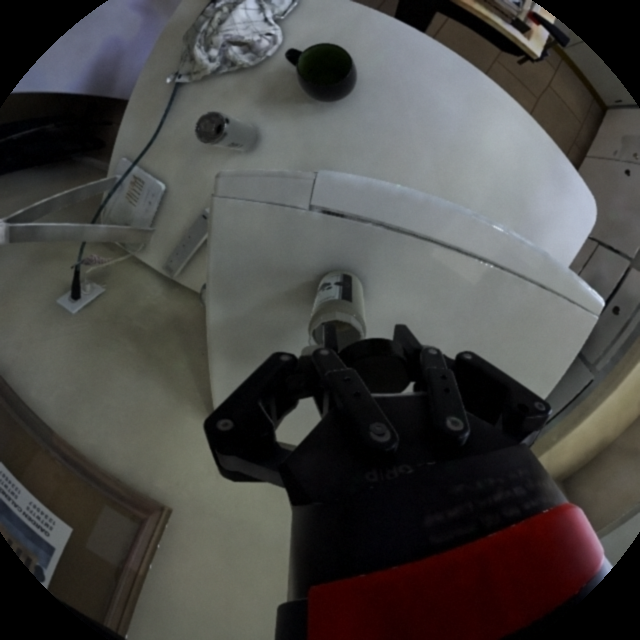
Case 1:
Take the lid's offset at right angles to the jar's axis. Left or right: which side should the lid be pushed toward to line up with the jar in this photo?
left
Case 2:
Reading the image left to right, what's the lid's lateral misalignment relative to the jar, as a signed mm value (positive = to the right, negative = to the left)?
+21.9 mm
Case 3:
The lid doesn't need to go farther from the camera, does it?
Yes, it does.
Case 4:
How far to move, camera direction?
5.8 mm away from the camera.
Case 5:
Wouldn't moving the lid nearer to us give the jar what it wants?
No
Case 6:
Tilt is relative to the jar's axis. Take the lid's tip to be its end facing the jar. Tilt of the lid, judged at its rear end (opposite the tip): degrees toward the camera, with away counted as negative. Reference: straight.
-9°
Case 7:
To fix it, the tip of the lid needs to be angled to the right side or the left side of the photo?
It needs to be angled to the right side.
